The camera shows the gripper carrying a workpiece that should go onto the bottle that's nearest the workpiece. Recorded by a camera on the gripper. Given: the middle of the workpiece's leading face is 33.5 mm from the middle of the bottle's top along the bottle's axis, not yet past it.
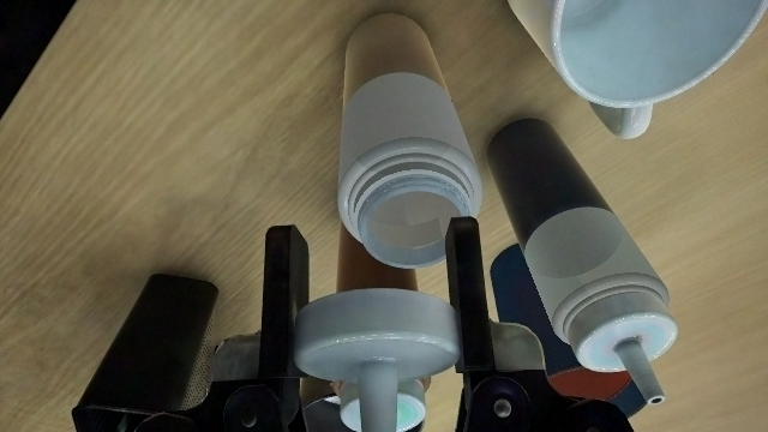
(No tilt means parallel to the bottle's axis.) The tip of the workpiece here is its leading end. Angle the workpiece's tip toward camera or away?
away

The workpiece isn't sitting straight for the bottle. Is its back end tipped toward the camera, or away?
Away

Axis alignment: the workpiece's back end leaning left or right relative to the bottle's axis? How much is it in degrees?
Left, 2 deg

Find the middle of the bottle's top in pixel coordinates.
(414, 230)

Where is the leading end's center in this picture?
(376, 320)

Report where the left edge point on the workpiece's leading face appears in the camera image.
(297, 325)

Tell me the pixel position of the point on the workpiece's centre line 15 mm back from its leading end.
(378, 382)

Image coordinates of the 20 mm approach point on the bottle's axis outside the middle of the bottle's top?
(422, 278)

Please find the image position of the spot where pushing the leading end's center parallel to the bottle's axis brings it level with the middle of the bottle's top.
(372, 232)
